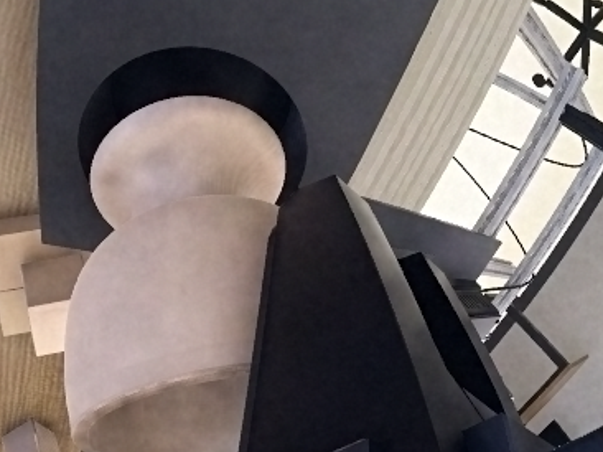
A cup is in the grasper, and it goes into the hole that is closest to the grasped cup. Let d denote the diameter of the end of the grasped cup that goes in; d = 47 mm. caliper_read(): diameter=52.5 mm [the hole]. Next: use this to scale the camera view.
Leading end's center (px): (188, 176)
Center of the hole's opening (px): (190, 156)
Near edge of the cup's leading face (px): (203, 92)
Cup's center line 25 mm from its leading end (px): (202, 263)
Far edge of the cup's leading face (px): (177, 239)
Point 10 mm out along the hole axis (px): (186, 181)
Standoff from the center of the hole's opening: 0.45 cm
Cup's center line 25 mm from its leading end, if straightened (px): (177, 253)
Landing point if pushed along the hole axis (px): (190, 165)

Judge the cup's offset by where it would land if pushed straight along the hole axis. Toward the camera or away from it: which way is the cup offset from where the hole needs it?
Away

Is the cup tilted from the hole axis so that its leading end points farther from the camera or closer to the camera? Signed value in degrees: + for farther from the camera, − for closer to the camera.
-5.2

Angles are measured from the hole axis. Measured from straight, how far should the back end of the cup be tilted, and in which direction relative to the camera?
5.2°, toward the camera

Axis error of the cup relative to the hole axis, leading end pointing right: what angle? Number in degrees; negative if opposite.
-11.3

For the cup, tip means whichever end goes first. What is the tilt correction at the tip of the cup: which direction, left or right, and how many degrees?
Right, 11.3°
